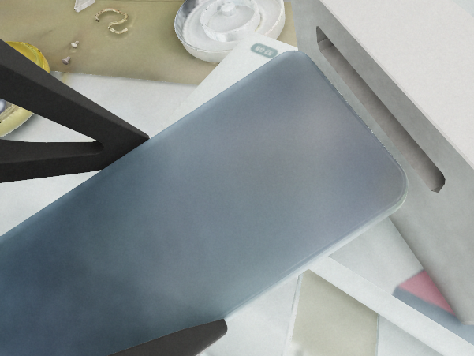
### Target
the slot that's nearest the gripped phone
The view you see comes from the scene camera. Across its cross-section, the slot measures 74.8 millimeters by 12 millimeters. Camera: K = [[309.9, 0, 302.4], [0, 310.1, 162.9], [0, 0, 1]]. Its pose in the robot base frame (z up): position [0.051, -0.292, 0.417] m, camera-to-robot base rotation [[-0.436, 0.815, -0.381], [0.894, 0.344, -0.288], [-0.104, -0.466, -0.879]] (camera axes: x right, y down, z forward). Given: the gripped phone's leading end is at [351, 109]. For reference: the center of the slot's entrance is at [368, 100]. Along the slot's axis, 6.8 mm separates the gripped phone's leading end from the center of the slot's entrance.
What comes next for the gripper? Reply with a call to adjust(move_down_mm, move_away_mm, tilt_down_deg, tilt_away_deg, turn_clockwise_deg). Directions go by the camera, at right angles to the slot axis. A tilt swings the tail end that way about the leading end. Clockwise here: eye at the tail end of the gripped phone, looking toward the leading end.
adjust(-0.2, -0.4, -7, -7, -1)

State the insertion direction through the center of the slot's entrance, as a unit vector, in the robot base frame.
[-0.80, 0.60, 0.00]

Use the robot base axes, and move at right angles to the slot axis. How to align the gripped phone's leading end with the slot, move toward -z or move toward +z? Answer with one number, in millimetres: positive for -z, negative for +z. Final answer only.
-0.5

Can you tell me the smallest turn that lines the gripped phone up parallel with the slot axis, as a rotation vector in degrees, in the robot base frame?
[-6, -8, -2]

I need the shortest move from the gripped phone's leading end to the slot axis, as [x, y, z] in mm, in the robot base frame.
[0.0, 0.1, 0.5]

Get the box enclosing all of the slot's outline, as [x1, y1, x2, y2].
[315, 23, 447, 196]

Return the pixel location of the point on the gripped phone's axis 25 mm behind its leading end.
[289, 149]

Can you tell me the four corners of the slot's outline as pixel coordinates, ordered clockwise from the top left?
[315, 23], [447, 179], [435, 196], [317, 48]

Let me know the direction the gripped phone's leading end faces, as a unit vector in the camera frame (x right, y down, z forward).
[0.84, -0.55, 0.00]

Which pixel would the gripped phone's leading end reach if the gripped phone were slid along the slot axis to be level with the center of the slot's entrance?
[368, 100]
